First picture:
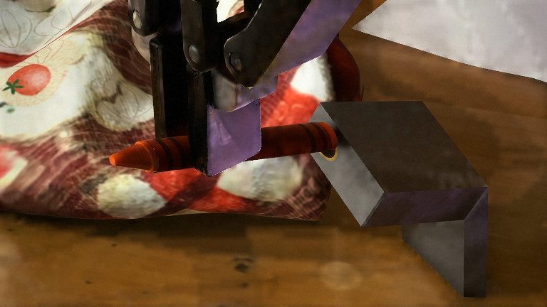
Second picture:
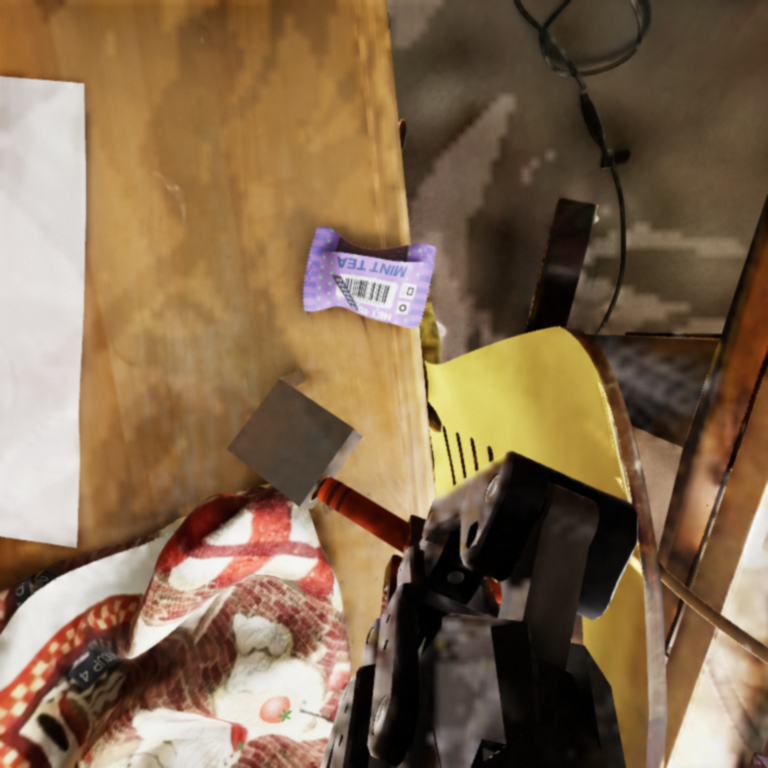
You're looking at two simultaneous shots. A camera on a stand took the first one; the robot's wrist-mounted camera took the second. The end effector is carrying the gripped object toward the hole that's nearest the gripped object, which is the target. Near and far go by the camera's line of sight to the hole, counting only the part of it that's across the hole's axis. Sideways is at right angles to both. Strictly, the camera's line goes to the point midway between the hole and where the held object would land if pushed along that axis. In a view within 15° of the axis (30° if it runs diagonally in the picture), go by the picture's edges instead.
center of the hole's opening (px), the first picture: [324, 141]
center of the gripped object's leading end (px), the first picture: [328, 135]
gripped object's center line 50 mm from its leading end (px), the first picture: [213, 148]
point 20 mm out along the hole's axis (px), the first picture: [278, 143]
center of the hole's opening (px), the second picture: [319, 488]
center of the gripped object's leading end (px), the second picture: [323, 487]
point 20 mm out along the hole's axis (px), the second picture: [352, 514]
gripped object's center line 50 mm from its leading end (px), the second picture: [419, 546]
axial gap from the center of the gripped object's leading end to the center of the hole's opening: 3 mm
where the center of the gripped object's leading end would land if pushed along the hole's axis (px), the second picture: [318, 483]
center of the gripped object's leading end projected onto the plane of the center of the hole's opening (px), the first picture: [334, 135]

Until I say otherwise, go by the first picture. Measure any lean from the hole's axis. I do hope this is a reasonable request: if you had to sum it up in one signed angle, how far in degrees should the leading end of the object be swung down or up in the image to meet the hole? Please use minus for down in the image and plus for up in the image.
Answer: -3°

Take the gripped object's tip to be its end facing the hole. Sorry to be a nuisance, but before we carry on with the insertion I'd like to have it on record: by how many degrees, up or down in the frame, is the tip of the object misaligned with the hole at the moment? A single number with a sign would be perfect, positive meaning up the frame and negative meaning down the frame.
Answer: +3°

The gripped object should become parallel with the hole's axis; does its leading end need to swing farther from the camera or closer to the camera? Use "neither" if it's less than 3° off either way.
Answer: closer

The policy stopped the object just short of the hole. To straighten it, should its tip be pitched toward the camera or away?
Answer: Its tip should be pitched toward the camera.

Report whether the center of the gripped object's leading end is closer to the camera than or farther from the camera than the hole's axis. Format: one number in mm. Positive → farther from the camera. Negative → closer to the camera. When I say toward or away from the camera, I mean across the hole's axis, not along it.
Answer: -5

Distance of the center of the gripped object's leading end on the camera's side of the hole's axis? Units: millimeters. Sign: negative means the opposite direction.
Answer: +5

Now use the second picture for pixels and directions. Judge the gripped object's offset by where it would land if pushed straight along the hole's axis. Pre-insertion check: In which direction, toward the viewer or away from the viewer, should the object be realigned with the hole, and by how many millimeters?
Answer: Away from the viewer, 5 mm

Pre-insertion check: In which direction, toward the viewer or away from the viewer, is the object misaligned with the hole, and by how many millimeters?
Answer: Toward the viewer, 5 mm
